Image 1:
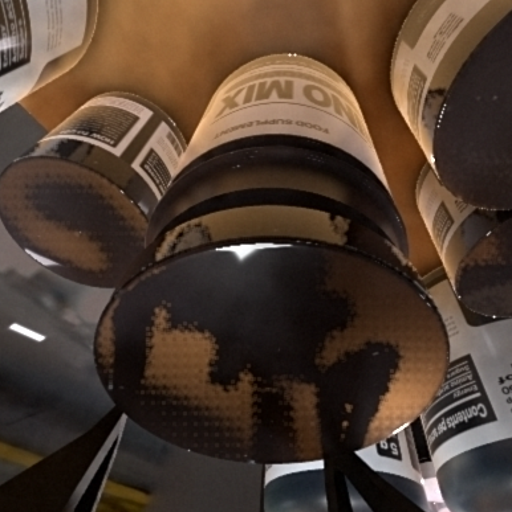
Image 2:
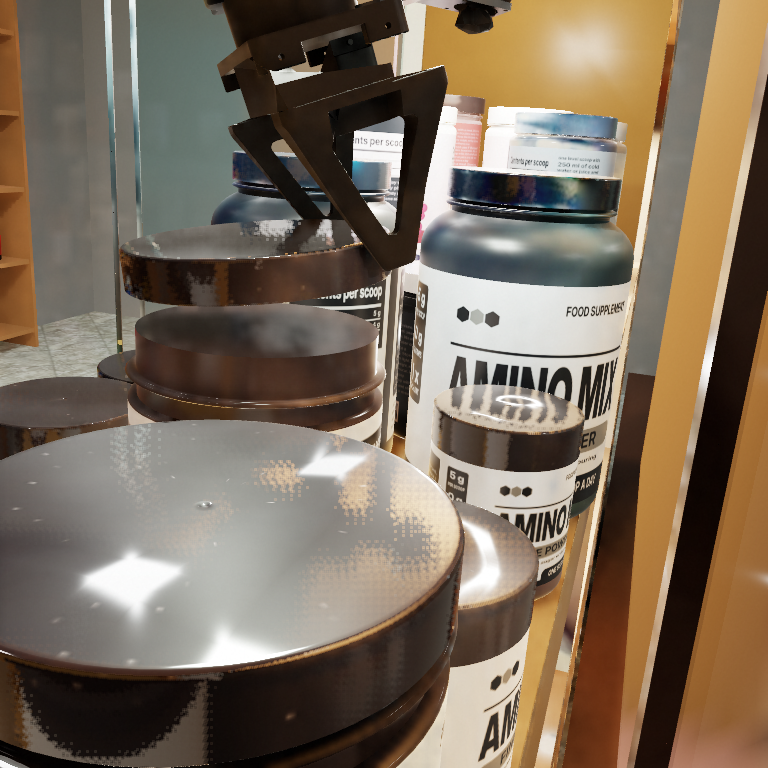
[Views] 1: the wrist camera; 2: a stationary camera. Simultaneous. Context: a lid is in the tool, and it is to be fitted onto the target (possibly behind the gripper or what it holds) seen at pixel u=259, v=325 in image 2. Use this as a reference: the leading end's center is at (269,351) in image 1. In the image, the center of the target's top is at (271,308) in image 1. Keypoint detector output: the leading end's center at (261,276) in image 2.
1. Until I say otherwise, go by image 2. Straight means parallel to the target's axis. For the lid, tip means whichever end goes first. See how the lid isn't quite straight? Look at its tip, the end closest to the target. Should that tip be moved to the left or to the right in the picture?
Left
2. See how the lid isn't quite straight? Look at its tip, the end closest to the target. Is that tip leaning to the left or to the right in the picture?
Right
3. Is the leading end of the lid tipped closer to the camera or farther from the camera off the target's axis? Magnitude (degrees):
0.7° farther
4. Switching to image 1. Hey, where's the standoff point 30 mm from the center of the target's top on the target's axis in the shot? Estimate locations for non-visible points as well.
(268,363)
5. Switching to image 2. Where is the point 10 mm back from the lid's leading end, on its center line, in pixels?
(259,255)
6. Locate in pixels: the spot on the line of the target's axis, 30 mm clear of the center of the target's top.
(260,263)
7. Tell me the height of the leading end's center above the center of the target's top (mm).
23.7
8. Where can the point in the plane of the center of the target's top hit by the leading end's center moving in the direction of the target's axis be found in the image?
(260,325)
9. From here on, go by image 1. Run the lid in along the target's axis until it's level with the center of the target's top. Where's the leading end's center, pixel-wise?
(271,308)
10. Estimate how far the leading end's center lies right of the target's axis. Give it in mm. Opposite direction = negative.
0.1
